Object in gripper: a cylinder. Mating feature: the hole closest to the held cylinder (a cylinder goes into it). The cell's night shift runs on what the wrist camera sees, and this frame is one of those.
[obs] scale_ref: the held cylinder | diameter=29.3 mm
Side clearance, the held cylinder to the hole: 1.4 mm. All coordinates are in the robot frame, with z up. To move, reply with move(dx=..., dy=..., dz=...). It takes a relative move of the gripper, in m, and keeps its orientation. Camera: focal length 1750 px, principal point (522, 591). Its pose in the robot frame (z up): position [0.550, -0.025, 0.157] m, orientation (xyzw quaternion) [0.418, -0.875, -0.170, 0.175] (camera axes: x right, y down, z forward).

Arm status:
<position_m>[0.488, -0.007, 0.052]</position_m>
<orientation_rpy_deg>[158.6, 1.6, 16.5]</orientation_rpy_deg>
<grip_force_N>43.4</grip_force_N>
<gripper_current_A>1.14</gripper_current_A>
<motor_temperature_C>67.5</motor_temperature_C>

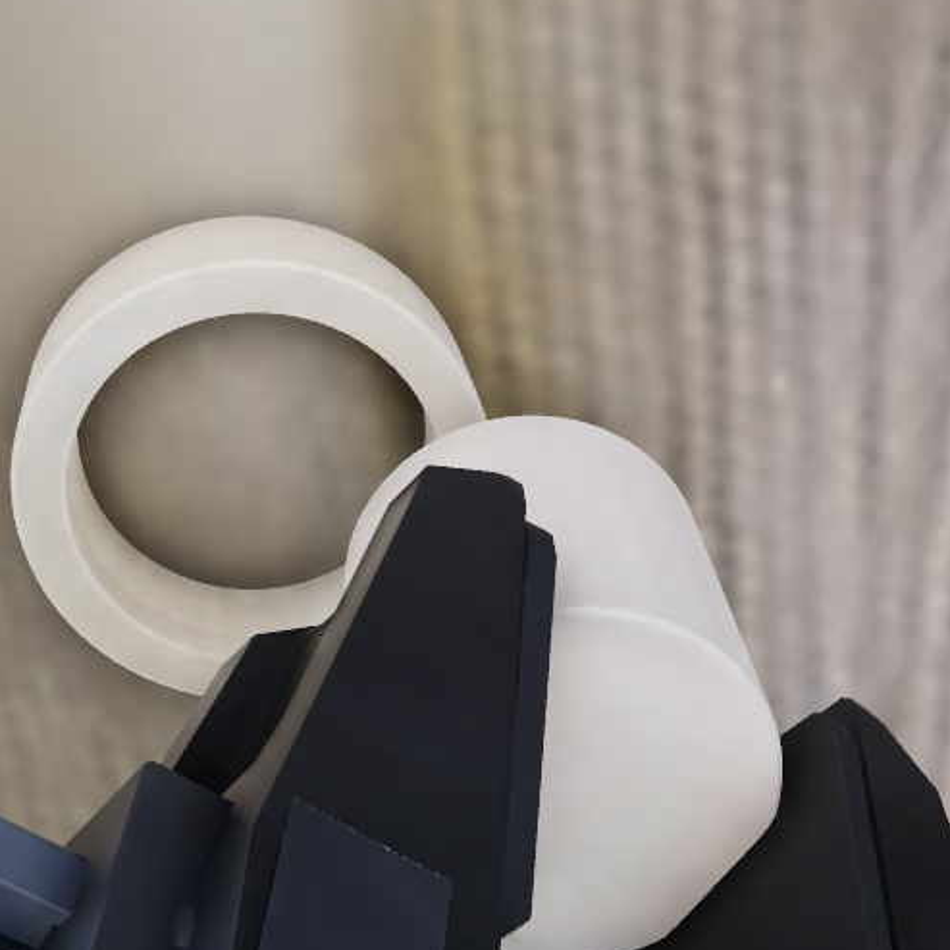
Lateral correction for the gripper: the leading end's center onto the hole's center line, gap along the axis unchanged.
move(dx=0.014, dy=0.015, dz=0.000)
